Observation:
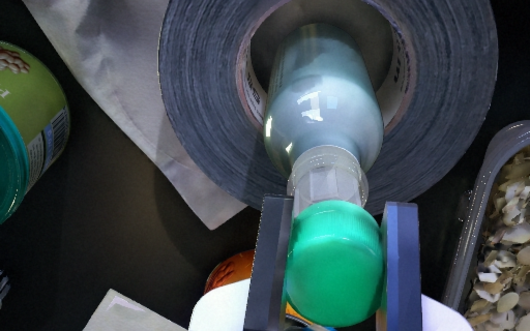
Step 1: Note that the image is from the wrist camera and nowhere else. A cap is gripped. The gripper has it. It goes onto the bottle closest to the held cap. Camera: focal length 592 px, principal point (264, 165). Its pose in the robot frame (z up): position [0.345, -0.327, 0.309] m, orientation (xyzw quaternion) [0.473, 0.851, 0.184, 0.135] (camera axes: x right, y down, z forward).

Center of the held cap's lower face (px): (334, 243)
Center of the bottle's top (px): (330, 223)
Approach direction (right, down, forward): [0.06, -0.44, 0.90]
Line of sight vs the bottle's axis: 32°
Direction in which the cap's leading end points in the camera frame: [0.12, -0.35, 0.93]
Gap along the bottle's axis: 13.3 mm

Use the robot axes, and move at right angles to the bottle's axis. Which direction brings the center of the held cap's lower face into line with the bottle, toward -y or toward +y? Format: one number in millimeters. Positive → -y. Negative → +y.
-0.7

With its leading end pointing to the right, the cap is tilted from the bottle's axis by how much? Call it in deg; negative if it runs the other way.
3

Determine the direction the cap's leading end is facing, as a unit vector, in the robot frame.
[0.05, 0.10, -0.99]

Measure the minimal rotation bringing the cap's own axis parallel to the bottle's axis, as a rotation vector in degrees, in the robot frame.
[-6, 3, 0]

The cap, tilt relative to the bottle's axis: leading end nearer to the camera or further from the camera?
Further

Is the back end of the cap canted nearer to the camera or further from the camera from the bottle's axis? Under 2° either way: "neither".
Nearer

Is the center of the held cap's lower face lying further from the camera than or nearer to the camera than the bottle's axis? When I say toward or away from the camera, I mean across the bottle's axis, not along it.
Nearer

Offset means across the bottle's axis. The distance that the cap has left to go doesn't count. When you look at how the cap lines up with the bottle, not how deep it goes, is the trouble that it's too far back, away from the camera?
No
